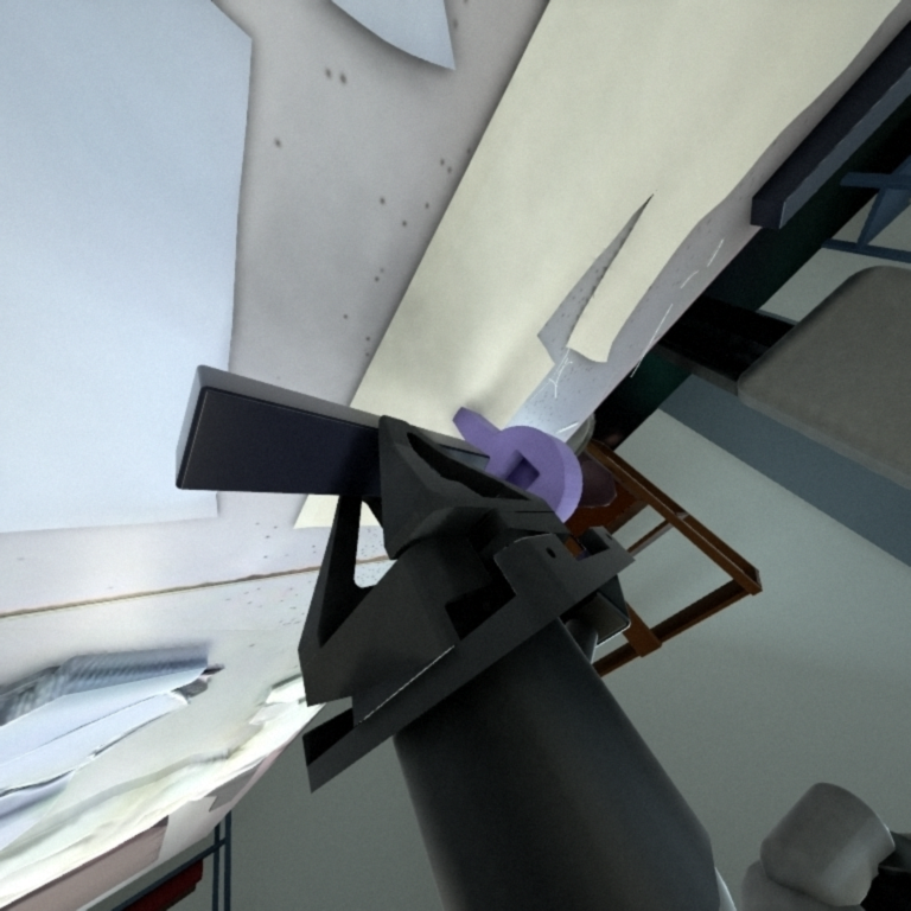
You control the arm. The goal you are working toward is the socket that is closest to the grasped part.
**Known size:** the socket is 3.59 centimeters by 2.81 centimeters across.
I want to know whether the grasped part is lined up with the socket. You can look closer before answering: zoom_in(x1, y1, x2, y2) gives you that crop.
zoom_in(230, 340, 570, 680)
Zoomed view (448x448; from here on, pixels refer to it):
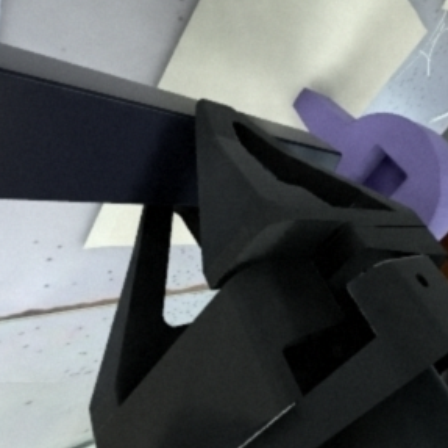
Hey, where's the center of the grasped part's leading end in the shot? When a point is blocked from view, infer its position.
[312, 171]
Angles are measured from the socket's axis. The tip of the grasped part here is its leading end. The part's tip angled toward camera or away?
away
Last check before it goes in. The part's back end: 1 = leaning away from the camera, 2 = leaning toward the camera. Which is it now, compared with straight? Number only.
2
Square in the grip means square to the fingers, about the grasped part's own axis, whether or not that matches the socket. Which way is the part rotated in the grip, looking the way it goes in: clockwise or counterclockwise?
counterclockwise
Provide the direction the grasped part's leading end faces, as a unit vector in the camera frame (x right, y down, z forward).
[0.65, 0.14, 0.74]
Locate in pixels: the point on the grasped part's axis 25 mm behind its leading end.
[280, 165]
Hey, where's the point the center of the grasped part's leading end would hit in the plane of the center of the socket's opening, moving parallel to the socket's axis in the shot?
[349, 177]
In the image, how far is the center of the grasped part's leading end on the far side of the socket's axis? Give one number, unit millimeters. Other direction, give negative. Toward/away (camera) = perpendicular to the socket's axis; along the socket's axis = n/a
16
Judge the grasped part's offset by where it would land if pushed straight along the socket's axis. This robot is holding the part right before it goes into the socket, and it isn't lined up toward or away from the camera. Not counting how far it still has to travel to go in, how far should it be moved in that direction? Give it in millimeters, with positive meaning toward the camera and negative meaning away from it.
+16 mm
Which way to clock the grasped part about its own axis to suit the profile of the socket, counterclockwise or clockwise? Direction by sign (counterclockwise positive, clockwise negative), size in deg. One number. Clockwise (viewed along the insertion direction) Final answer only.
-13
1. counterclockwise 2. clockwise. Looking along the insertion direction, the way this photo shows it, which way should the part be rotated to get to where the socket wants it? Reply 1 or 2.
2
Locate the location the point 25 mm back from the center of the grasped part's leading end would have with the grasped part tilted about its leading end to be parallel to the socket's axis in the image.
[278, 165]
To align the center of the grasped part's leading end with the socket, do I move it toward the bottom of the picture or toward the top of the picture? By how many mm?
1 mm down
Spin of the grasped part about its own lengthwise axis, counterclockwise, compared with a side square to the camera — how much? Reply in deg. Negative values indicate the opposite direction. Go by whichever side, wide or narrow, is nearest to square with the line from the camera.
-22
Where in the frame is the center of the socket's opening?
[371, 182]
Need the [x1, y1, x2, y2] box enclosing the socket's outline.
[339, 142, 408, 222]
